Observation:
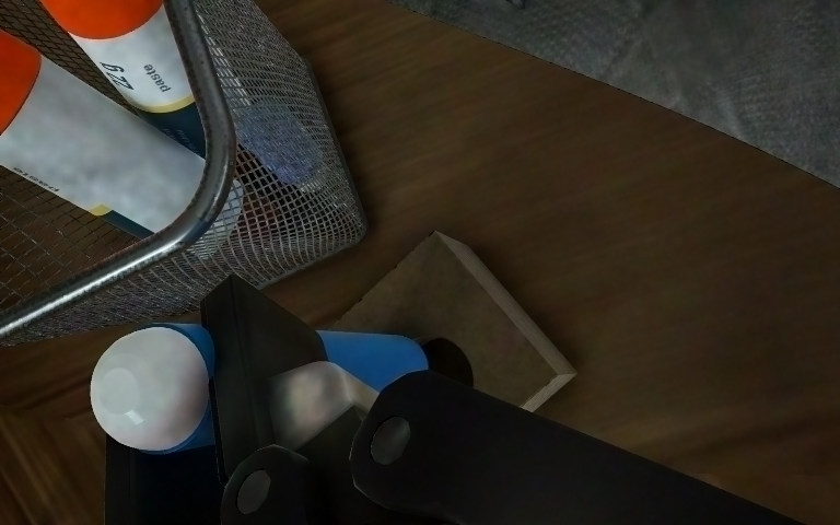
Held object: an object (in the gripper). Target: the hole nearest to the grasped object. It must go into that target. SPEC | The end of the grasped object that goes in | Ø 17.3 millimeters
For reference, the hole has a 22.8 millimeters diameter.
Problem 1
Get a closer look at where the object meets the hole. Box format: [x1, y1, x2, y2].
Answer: [290, 250, 530, 490]
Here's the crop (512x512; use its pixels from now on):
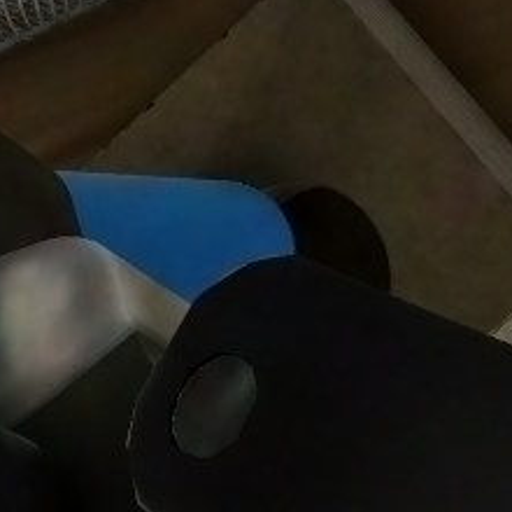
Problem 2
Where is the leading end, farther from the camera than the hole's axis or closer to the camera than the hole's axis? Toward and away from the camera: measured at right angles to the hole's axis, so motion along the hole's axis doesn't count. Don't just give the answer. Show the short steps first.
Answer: Leading end at [226, 254], hole at [297, 279]
Gap along the axis ≈ 4.1 mm
Pushed straight in, it lands at [238, 254]
Its miss has a component of 57.3 px farther from the camera
Scale that way ≈ 7.94 px/mm
Offset = 57.3 / 7.94 = 7.2 mm
Final answer: Farther
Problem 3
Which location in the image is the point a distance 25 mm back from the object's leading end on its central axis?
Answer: [143, 260]
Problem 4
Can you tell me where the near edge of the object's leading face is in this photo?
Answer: [296, 250]
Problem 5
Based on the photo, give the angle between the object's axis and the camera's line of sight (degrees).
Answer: 20 deg
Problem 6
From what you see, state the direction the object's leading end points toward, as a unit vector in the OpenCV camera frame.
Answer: [0.32, 0.09, 0.94]
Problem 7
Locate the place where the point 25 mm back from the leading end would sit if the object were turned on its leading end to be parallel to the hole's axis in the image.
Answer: [141, 257]
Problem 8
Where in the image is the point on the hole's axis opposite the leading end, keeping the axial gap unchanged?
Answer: [285, 279]
